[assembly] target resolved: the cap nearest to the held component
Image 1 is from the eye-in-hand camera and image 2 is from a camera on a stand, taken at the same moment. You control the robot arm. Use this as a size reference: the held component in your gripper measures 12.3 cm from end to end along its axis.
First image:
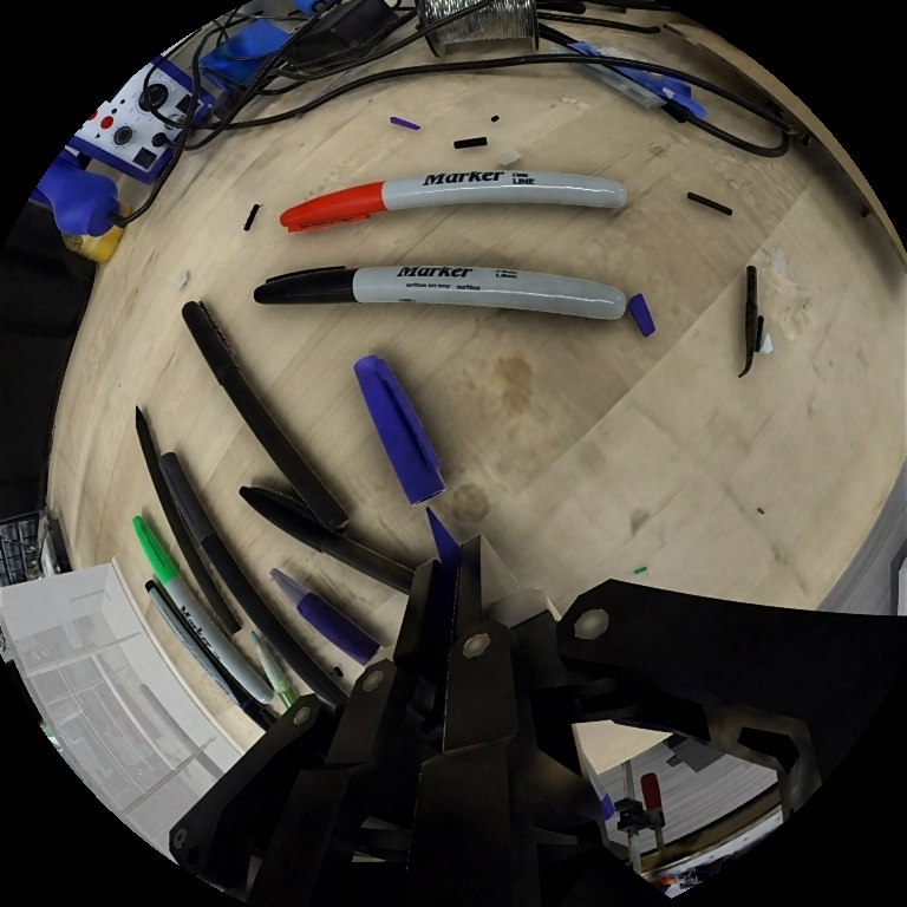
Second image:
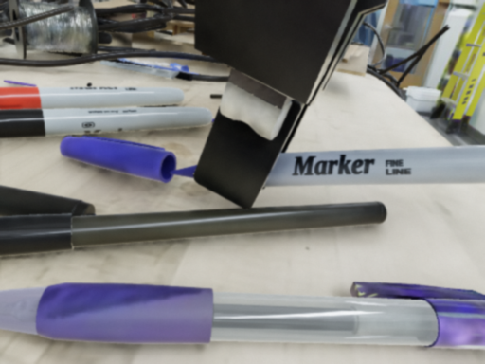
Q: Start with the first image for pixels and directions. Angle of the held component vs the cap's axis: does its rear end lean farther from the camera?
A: No
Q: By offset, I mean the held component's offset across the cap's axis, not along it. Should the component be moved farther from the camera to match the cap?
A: No
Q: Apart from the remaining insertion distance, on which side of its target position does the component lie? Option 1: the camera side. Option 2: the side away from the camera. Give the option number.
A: 2
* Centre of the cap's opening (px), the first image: (428, 497)
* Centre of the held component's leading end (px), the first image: (426, 507)
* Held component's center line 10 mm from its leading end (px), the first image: (442, 536)
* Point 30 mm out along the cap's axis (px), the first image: (474, 587)
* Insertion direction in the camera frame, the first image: [-0.45, -0.88, 0.15]
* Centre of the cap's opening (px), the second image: (168, 167)
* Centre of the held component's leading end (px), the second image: (170, 172)
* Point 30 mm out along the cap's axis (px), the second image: (243, 182)
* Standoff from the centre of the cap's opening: 2.3 mm
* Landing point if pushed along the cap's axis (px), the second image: (165, 171)
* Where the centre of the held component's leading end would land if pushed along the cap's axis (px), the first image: (423, 500)
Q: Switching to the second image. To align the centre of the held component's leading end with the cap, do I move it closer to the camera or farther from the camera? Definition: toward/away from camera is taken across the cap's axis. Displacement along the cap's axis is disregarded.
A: Farther
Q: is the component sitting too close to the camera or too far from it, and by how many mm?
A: too close to the camera, 1.6 mm
